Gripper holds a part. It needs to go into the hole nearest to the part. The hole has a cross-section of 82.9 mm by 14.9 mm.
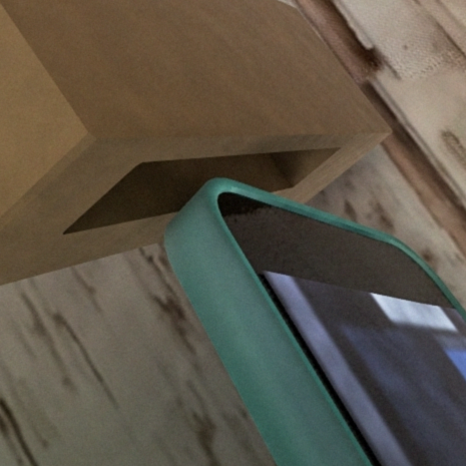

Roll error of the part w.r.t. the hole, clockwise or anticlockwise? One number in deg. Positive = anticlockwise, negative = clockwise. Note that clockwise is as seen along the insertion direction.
1
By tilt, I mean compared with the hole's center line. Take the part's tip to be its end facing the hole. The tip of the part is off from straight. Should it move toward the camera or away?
toward
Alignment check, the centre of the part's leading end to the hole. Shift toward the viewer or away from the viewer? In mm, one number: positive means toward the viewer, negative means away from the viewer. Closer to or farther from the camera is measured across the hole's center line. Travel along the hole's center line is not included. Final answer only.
15.9
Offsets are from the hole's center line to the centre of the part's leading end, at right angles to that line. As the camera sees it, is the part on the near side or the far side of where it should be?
the far side
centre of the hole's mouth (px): (240, 179)
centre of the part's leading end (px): (301, 226)
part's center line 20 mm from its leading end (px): (358, 309)
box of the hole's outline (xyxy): [58, 147, 342, 236]
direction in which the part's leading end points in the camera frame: [-0.48, -0.68, 0.56]
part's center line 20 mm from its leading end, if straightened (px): (366, 313)
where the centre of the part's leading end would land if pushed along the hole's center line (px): (268, 180)
